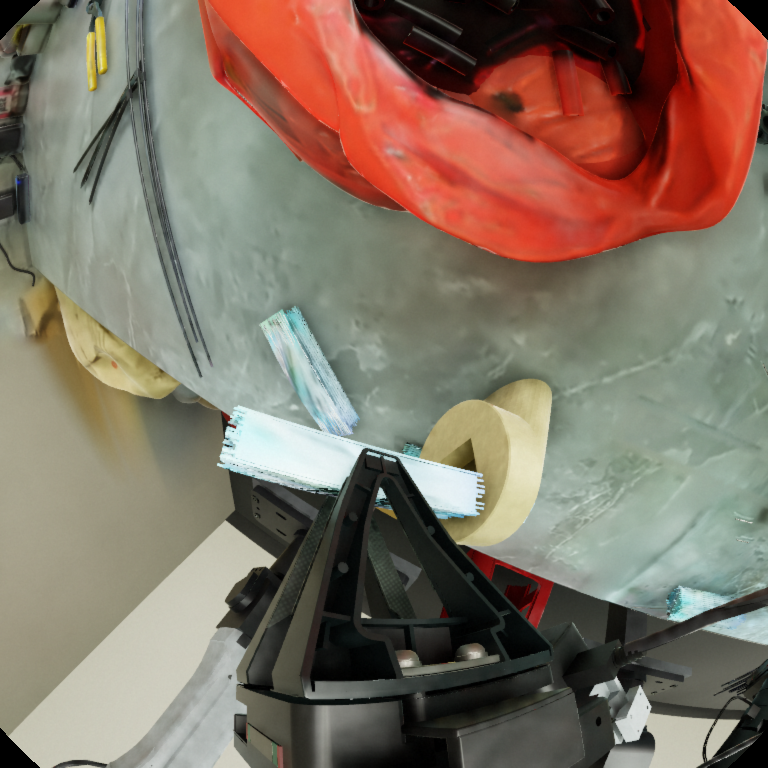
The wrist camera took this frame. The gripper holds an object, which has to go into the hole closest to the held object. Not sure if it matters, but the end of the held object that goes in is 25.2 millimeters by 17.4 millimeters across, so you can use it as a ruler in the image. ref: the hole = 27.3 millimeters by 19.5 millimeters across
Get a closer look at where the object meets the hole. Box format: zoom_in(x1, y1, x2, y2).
zoom_in(240, 300, 610, 670)
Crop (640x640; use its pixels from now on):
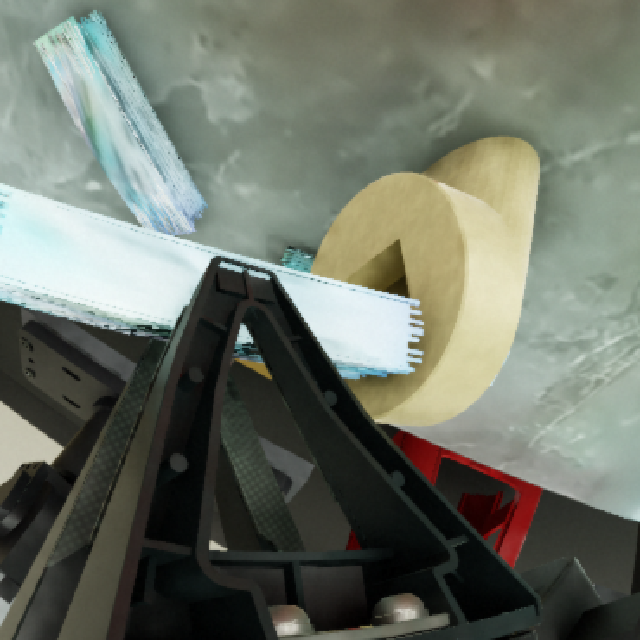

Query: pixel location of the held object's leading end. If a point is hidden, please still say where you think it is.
(388, 343)

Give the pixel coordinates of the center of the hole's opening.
(371, 293)

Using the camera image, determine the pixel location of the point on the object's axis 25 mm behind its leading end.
(305, 326)

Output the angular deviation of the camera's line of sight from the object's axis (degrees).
50

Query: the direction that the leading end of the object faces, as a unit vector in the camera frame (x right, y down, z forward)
[0.87, 0.32, 0.38]

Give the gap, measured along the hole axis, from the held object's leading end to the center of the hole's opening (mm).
1

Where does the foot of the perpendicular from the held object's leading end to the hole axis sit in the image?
(367, 292)

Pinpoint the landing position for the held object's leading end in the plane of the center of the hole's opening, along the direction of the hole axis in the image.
(392, 344)

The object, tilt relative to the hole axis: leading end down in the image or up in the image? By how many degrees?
1 degree up

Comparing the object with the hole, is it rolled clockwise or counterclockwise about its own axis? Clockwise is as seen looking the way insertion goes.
Clockwise

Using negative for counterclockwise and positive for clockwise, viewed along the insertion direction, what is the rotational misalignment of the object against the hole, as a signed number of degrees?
+18°

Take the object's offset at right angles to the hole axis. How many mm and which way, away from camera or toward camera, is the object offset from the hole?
13 mm toward the camera.

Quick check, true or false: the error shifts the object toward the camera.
True

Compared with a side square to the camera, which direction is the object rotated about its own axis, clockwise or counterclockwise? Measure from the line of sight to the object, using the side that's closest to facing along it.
Counterclockwise

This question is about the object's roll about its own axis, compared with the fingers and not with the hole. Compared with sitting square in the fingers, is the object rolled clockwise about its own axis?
Yes

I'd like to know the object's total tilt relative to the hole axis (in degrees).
1
